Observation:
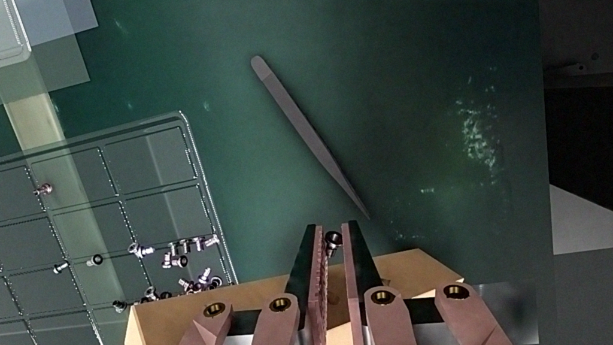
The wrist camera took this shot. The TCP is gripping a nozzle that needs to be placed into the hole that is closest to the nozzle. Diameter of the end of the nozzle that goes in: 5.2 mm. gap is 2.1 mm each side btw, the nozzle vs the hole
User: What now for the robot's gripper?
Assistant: Tilt the nozzle's back end 15° farther from the camera, pivoting on its leading end. Move the nozzle 7.6 mm right and 4.9 mm closer to the camera. Then guide it straight in.
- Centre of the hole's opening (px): (330, 297)
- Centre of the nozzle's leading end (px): (329, 253)
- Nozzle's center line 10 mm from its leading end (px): (334, 238)
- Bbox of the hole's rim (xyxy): [321, 291, 340, 304]
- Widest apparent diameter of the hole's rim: 20 px
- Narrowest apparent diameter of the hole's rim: 12 px
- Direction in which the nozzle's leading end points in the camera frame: [-0.22, 0.84, 0.50]
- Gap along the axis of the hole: 18.2 mm
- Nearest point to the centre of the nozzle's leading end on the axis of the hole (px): (343, 264)
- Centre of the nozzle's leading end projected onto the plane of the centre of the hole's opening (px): (317, 285)
